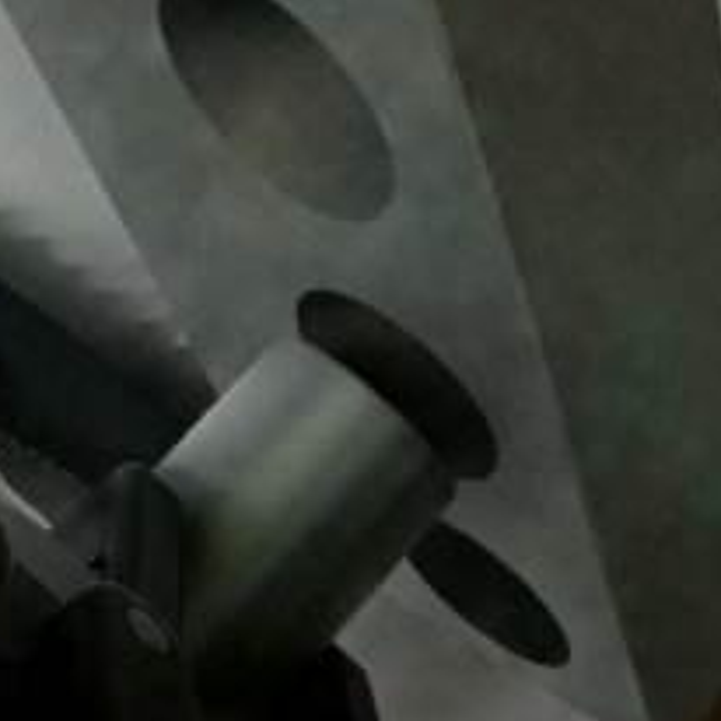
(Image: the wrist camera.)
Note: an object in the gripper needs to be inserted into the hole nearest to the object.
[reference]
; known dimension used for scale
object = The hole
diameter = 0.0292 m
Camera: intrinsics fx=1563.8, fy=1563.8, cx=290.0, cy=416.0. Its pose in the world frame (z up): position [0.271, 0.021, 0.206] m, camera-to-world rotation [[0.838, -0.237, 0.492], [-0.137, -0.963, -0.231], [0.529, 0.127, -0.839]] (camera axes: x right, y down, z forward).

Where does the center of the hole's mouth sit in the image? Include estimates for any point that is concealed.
x=394, y=387
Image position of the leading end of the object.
x=369, y=414
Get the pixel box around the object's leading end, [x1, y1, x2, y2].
[281, 332, 460, 494]
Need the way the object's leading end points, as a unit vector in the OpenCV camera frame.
[0.67, -0.73, 0.14]
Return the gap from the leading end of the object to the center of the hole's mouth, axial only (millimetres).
3.8 mm
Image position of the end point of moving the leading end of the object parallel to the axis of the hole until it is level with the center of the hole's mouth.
x=391, y=391
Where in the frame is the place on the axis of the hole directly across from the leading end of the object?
x=372, y=410
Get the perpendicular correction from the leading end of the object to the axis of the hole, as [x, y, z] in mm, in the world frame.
[-0.4, 0.7, 1.3]
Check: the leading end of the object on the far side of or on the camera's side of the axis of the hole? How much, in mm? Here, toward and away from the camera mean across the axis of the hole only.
far side, 1.5 mm
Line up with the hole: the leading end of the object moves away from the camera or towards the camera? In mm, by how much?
towards, 1.5 mm
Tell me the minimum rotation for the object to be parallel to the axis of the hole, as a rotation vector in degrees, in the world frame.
[-4, 7, -6]
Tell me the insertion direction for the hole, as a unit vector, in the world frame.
[0.87, 0.50, 0.00]
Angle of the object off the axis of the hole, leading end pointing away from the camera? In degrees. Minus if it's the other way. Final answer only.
-10
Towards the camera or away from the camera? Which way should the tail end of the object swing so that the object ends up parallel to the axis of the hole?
towards
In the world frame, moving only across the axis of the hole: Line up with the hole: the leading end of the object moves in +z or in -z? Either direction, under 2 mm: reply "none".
none
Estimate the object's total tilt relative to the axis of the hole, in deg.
10°
